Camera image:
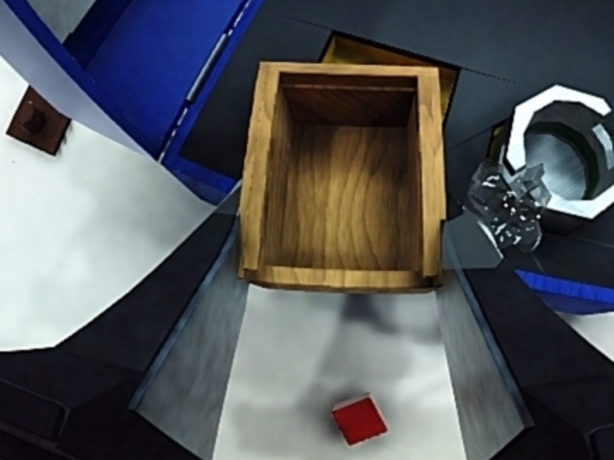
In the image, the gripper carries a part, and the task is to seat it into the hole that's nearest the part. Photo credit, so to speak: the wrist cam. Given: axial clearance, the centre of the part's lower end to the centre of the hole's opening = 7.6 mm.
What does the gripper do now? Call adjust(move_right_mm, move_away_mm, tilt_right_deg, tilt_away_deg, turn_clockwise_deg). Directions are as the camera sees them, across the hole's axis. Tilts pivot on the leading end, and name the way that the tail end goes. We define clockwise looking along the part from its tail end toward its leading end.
adjust(7.5, 32.2, 0, 0, 17)
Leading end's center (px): (347, 202)
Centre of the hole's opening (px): (370, 115)
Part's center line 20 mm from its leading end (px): (345, 183)
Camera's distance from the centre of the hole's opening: 15.6 cm
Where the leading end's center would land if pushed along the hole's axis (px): (348, 208)
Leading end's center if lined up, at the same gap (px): (371, 105)
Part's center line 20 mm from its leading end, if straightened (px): (345, 182)
